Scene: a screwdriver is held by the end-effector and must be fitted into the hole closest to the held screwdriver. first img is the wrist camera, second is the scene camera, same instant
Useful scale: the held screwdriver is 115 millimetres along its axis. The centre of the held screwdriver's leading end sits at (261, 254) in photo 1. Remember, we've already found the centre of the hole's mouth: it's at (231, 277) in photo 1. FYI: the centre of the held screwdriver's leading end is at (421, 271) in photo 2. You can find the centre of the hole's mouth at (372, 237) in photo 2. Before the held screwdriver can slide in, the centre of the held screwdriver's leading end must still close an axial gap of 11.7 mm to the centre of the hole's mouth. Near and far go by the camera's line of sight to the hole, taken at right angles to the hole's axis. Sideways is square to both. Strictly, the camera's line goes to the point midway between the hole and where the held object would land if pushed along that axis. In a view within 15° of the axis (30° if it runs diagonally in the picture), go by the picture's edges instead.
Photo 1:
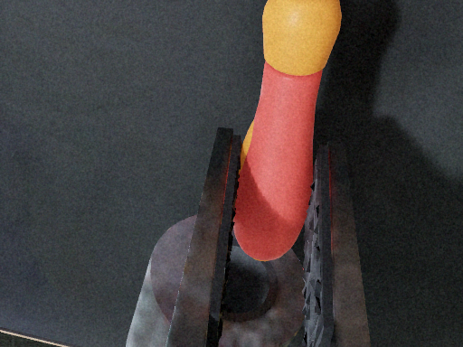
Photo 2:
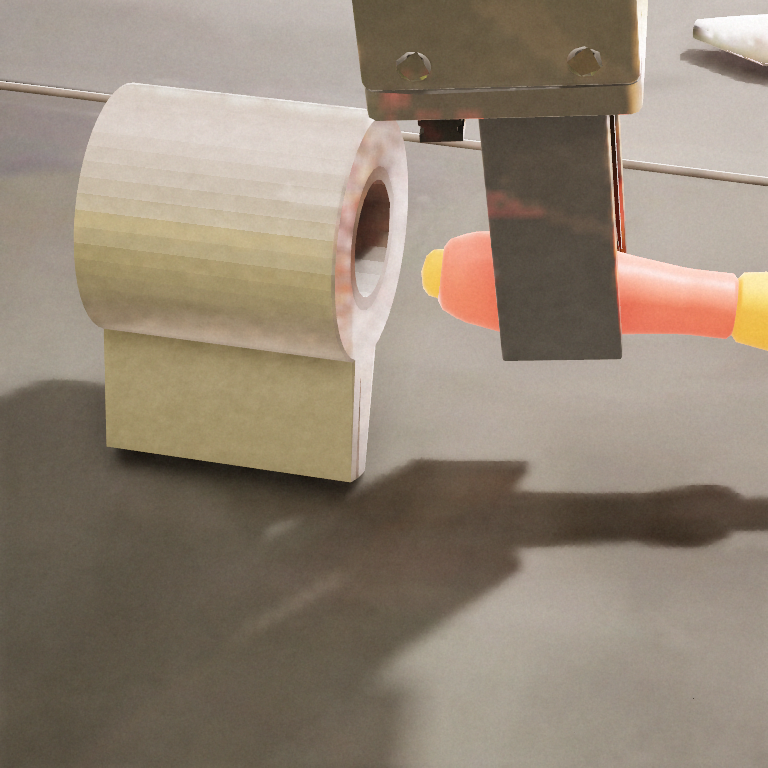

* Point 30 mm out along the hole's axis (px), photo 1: (261, 219)
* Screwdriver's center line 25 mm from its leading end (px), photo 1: (272, 190)
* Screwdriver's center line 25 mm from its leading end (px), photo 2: (545, 285)
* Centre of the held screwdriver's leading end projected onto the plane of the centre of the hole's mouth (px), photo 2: (365, 264)
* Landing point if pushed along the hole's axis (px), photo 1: (250, 274)
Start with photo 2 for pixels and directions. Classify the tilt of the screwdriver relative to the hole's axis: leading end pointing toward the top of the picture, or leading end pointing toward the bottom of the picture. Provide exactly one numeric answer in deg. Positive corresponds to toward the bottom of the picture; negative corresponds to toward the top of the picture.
1
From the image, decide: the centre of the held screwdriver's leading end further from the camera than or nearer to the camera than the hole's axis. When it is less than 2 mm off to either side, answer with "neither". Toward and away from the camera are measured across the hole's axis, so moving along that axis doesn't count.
Nearer
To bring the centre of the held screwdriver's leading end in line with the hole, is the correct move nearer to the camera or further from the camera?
Further
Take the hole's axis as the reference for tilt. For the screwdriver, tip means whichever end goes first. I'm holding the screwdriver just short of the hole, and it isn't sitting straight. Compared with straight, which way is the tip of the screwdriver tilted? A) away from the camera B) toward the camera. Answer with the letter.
B
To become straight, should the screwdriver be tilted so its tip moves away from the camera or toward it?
It should be tilted so its tip moves away from the camera.
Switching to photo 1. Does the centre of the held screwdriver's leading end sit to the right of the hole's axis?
Yes
